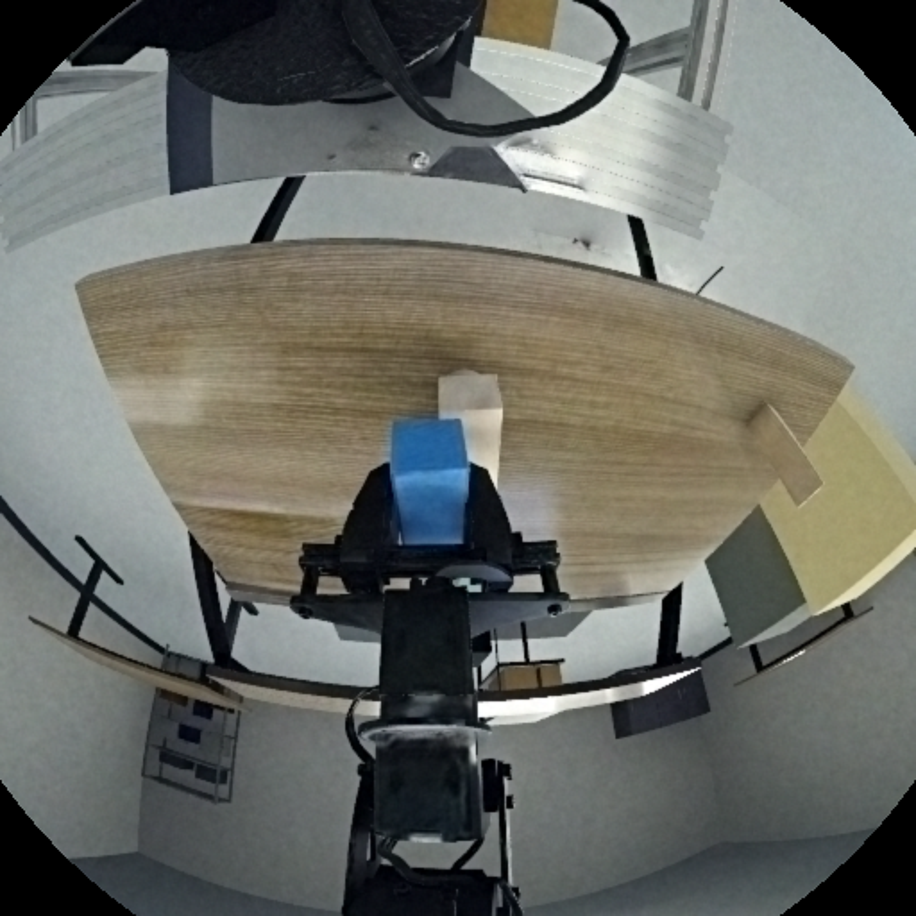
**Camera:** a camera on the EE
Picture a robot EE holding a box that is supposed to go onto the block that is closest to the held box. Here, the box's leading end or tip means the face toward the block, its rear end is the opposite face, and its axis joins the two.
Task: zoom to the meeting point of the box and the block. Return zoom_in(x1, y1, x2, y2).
zoom_in(290, 270, 550, 530)
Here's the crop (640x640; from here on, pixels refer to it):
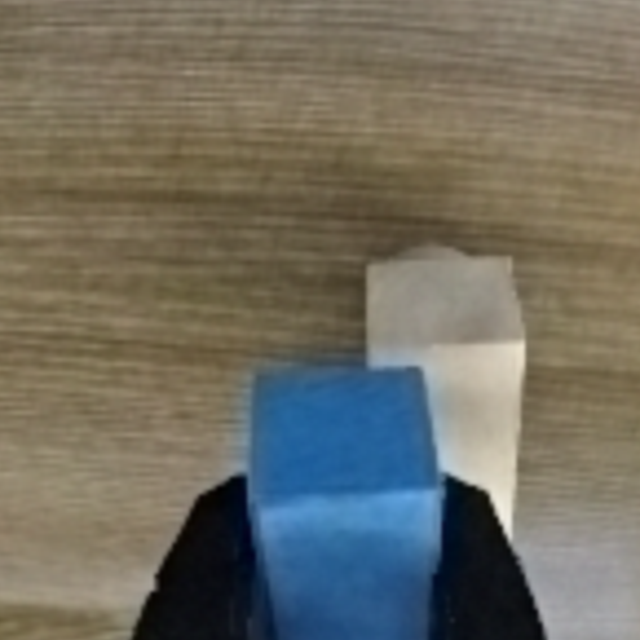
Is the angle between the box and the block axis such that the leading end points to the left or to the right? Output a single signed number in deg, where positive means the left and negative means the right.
1
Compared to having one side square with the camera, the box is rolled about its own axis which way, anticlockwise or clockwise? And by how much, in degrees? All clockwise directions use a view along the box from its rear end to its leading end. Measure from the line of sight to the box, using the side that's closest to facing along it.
2° anticlockwise
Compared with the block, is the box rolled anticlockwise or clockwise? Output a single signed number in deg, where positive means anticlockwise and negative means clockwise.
-3
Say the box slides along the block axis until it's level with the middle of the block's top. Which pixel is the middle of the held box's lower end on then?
[344, 429]
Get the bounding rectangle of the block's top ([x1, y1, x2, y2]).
[366, 341, 526, 559]
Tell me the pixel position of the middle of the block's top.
[446, 462]
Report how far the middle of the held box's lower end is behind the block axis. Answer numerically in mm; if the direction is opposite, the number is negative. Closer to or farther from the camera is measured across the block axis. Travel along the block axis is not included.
-10.0
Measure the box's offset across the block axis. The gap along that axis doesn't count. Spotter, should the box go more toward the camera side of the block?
No
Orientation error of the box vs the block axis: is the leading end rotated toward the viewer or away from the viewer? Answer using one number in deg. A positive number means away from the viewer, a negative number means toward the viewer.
0
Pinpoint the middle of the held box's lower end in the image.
[343, 488]
